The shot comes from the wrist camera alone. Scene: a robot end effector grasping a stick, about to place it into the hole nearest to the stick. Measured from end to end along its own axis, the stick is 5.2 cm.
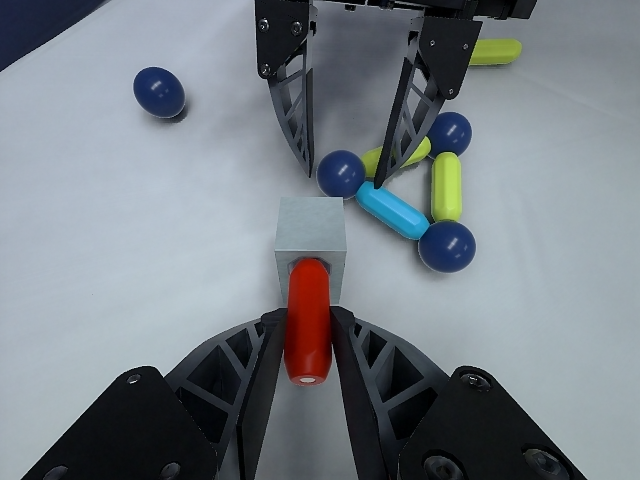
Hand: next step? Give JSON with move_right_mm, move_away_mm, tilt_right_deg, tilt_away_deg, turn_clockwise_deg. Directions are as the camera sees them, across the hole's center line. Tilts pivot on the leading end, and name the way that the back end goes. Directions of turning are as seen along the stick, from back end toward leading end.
{"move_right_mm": 0.2, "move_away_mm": 5.6, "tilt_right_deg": 0, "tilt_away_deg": 3, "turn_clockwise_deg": 0}
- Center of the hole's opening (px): (309, 269)
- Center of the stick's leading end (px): (309, 266)
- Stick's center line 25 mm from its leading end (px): (308, 313)
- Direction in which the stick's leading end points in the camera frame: [-0.01, -0.73, 0.68]
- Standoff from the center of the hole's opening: 1.9 mm
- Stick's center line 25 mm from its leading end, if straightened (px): (308, 314)
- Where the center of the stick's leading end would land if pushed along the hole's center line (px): (309, 263)
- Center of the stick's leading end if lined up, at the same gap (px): (309, 272)
